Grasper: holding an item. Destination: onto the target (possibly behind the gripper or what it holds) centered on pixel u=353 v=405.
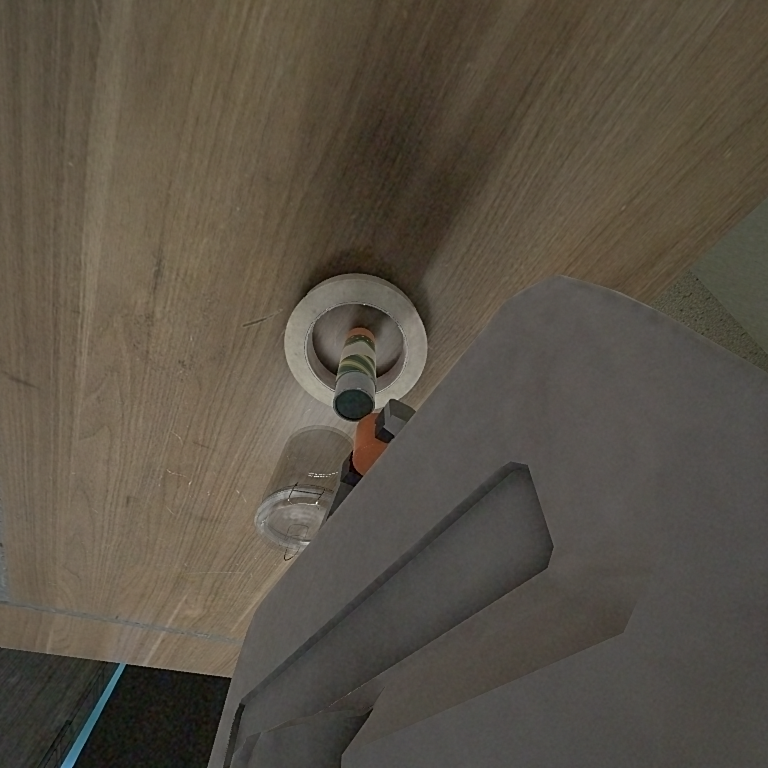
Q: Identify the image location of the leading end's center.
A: (379,431)
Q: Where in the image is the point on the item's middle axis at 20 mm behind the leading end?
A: (378,455)
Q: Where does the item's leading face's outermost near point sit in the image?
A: (380,412)
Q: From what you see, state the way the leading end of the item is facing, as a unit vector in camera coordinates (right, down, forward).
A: [0.00, -0.48, 0.88]
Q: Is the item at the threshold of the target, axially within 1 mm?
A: No
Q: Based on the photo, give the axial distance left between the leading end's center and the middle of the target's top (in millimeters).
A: 7.4 mm
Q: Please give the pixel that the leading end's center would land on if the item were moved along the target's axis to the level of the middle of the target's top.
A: (378,423)
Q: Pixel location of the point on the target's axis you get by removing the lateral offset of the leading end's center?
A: (353,413)
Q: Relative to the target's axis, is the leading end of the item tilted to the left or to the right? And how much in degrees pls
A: Right, 2°
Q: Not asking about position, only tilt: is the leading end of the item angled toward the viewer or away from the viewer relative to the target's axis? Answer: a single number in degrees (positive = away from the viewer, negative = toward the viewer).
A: 2
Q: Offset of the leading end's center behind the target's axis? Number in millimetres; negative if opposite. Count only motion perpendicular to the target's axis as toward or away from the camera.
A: 12.6
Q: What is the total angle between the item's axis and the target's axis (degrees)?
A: 3°
